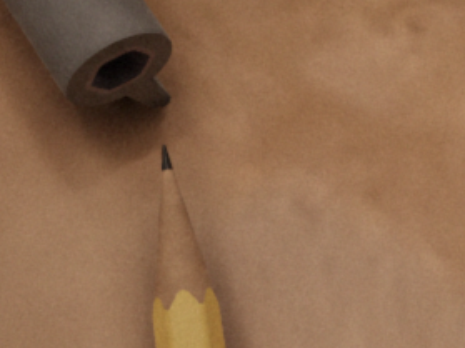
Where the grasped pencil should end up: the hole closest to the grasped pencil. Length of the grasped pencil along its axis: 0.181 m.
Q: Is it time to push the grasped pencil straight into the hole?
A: No. Swing the grasped pencil's back end 24 degrees right, pivoting on its leading end. Shift the grasped pencil 0.7 mm right and 4.4 mm to the far side. Then push it straight in.
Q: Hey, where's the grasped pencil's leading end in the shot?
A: [163, 144]
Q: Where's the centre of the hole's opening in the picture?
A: [121, 70]
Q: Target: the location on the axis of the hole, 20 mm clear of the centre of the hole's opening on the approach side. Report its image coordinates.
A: [200, 189]
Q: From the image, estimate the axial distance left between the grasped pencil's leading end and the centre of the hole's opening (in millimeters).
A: 13.9
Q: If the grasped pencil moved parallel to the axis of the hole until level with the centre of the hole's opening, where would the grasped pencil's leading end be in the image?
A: [107, 60]
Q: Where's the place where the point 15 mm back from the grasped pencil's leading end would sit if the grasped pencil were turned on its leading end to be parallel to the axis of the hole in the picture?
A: [228, 242]
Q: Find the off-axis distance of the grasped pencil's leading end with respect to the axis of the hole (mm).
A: 4.5
